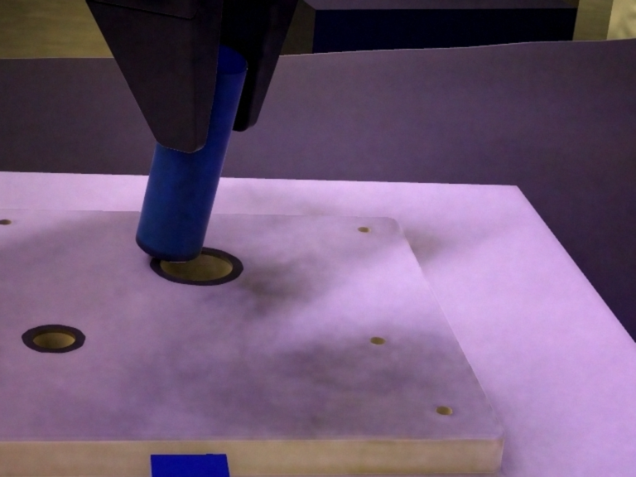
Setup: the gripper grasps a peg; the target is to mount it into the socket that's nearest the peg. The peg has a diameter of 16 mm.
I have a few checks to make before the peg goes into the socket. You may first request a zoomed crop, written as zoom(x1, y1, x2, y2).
zoom(80, 130, 290, 340)
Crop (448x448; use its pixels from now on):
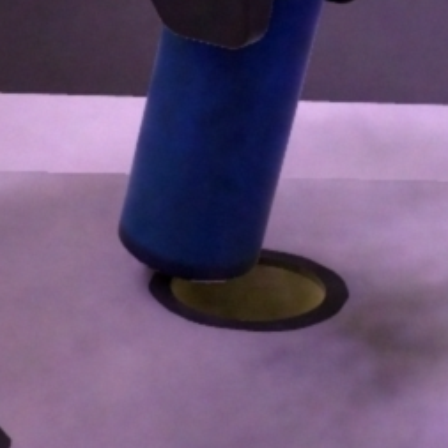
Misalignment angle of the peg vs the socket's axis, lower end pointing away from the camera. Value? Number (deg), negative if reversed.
+7
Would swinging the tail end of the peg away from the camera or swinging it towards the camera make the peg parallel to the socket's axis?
away
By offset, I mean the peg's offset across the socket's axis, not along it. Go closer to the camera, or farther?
Closer.
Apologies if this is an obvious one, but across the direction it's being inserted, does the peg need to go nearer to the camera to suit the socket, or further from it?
nearer
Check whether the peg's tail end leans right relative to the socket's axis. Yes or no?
yes
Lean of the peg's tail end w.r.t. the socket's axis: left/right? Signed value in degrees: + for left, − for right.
-9
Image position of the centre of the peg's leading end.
(188, 245)
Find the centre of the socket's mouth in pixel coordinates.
(248, 287)
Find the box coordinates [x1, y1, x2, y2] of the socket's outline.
[171, 256, 325, 320]
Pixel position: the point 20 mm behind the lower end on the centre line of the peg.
(224, 90)
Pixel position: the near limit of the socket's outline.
(247, 321)
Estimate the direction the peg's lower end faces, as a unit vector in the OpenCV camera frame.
[-0.25, 0.84, 0.48]
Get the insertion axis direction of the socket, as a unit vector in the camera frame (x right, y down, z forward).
[-0.08, 0.92, 0.39]
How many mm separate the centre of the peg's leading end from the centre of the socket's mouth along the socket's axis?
3 mm
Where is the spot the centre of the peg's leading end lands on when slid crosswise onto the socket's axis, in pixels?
(249, 263)
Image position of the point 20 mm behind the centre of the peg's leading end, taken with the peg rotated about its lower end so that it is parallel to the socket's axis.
(195, 77)
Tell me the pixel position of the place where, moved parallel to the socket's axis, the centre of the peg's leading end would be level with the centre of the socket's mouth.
(187, 269)
